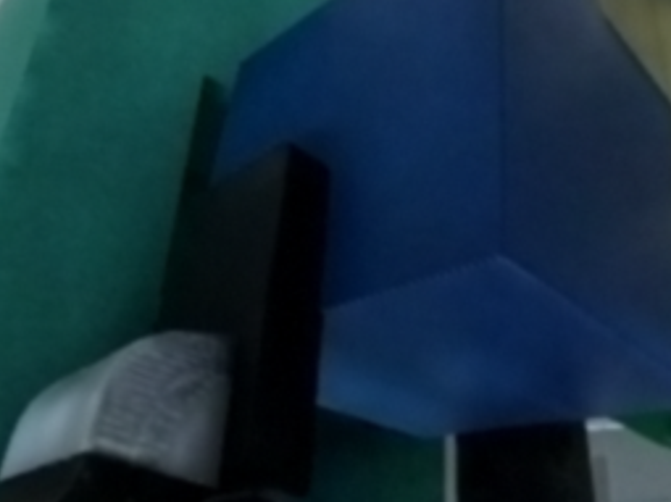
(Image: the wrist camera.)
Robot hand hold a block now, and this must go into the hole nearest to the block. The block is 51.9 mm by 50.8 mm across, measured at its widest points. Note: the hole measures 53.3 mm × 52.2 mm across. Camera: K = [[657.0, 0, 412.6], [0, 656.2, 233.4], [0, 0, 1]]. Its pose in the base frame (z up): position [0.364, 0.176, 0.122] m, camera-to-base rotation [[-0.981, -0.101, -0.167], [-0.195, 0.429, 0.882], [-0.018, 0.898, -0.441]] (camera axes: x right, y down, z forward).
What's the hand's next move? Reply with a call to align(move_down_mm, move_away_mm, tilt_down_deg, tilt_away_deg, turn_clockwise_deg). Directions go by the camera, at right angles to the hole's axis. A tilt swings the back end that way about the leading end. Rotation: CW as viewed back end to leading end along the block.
align(-0.4, 0.2, 0, 0, -4)
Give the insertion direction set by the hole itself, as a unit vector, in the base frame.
[0.61, 0.79, 0.00]
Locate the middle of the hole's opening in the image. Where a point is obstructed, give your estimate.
[310, 264]
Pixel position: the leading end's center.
[334, 257]
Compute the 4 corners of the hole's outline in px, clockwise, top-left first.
[203, 73], [411, 194], [406, 435], [142, 381]
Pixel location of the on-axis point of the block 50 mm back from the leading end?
[603, 159]
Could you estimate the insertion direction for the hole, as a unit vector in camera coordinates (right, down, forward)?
[-0.75, 0.28, 0.59]
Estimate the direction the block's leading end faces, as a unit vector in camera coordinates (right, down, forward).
[-0.76, 0.27, 0.60]
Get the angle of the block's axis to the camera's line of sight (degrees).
46°
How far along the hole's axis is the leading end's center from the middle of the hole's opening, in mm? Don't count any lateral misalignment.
6.3 mm
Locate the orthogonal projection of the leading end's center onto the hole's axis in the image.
[334, 255]
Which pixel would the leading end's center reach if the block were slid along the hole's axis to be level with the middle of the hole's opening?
[310, 266]
